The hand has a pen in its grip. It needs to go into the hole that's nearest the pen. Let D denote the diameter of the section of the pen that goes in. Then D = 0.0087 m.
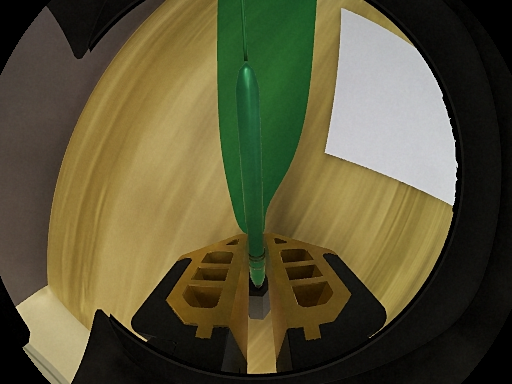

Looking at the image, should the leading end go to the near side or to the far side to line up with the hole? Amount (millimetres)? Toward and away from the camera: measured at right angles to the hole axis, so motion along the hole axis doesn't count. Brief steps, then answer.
Leading end at x=258, y=287, hole at x=255, y=284
Gap along the axis ≈ 1.3 mm
Pushed straight in, it lands at x=258, y=288
Its miss has a component of 4.2 px to the near side
Scale that way ≈ 1.24 px/mm
Offset = 4.2 / 1.24 = 3.4 mm
=> far side, 3.4 mm

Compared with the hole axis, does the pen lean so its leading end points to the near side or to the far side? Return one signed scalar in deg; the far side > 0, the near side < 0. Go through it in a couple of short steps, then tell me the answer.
Leading end at x=258, y=287
50 mm back along its center line: x=255, y=239
If it were straight, that would be at x=255, y=238
The difference has a component of 0.7 px to the near side
At about 1.52 px/mm, that's 0.7 / 1.52 = 0.5 mm
Its tail end leans asin(0.5 / 50) = 1° that way, so its leading end points to the far side
=> 1

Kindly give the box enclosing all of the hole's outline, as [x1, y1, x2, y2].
[246, 276, 264, 291]

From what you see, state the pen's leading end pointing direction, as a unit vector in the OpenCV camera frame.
[0.04, 0.83, 0.56]
